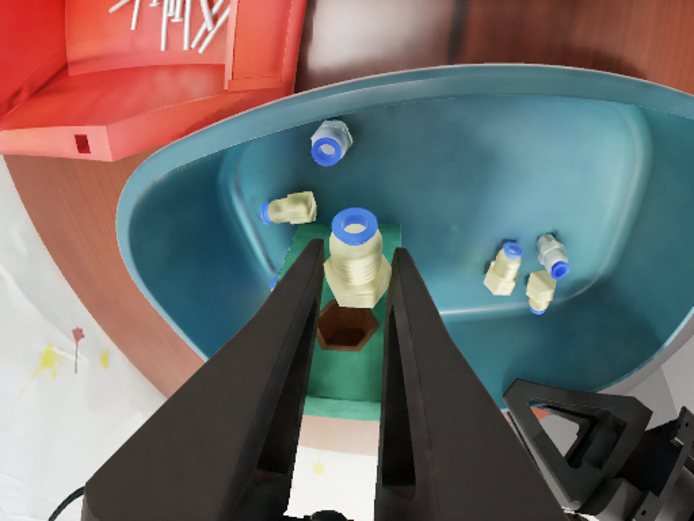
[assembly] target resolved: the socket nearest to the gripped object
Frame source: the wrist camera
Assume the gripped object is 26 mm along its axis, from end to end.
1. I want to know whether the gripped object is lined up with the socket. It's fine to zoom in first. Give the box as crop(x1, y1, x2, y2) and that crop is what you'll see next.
crop(250, 130, 490, 370)
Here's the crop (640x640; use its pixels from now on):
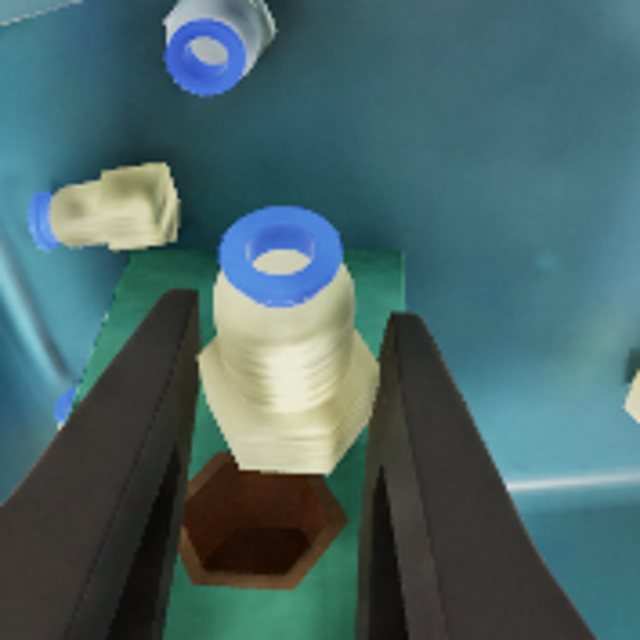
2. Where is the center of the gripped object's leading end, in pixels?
[290, 409]
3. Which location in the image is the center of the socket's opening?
[253, 516]
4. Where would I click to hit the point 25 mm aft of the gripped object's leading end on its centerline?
[280, 253]
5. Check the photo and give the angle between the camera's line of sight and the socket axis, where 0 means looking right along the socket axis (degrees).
36°
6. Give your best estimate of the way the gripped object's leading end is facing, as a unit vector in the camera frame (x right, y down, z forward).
[0.07, 0.60, 0.80]
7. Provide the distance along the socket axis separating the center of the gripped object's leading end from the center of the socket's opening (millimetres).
20.2 mm
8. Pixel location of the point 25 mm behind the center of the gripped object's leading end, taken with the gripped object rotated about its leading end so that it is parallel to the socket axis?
[275, 219]
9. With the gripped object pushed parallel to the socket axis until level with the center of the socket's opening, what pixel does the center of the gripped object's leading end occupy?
[299, 515]
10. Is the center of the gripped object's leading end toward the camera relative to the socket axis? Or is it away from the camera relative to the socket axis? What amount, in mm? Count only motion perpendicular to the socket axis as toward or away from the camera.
Toward, 0.7 mm
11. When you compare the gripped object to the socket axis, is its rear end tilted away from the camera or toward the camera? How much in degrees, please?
Toward, 11°
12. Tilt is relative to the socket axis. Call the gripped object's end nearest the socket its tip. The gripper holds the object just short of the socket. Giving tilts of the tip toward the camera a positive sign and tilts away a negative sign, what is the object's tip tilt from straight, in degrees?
-11°
